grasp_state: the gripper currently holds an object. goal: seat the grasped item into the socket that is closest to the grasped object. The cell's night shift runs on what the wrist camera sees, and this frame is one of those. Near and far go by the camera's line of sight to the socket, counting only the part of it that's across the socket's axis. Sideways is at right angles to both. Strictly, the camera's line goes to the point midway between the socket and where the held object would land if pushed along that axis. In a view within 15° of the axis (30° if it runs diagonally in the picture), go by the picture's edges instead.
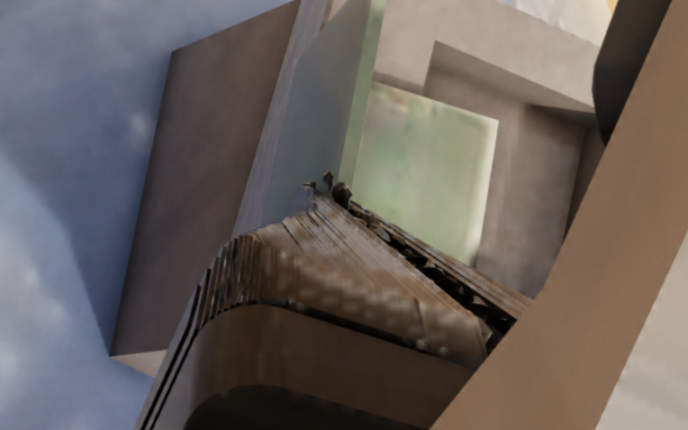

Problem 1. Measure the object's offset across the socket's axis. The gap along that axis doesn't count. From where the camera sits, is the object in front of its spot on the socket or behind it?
in front

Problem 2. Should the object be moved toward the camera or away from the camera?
away from the camera

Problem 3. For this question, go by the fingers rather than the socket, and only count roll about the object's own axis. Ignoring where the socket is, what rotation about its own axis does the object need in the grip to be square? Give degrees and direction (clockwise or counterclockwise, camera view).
5° clockwise

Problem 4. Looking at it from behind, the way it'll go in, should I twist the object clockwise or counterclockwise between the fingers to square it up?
clockwise

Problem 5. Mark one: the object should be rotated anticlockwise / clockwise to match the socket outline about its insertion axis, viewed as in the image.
clockwise

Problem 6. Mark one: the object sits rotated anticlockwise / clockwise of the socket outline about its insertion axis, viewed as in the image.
anticlockwise

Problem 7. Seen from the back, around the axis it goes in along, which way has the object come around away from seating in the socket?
Counterclockwise
